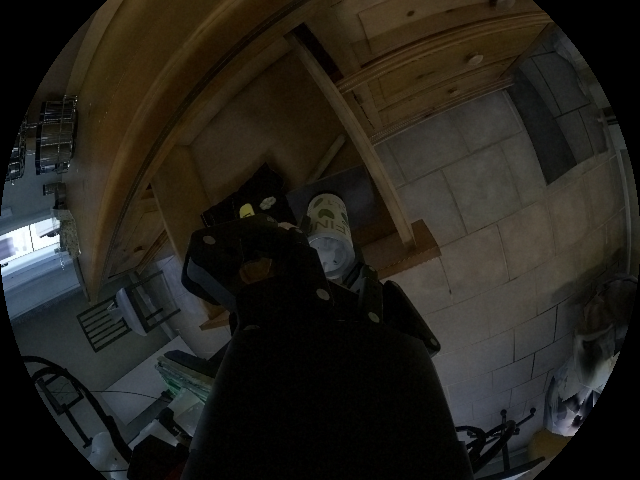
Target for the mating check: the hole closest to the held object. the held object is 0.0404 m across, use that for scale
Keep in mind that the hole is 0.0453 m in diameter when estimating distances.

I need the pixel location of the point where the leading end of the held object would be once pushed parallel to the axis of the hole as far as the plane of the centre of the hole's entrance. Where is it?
(326, 207)
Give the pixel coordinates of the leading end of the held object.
(326, 210)
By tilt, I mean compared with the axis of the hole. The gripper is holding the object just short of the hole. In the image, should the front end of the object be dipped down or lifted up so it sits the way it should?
down
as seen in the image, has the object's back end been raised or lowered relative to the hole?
it's been lowered.
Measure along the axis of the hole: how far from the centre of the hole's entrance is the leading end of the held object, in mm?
Hard to tell from nearly end-on: roughly 16 to 43 mm. A look from the side would help.
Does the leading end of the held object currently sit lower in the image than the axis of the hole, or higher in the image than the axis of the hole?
higher
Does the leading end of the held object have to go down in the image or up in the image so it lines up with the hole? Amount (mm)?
2.9 mm down
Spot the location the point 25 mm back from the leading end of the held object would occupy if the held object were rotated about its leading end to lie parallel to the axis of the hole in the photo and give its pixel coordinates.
(328, 216)
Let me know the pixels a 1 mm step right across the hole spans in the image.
0.9
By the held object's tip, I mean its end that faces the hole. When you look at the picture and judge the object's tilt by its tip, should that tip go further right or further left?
The tip should go further left.
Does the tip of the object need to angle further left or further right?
Further left
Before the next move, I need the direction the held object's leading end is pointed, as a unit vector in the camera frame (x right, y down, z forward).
[0.03, -0.48, 0.88]
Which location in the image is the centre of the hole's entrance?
(326, 209)
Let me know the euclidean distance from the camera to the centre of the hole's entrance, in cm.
25.8 cm
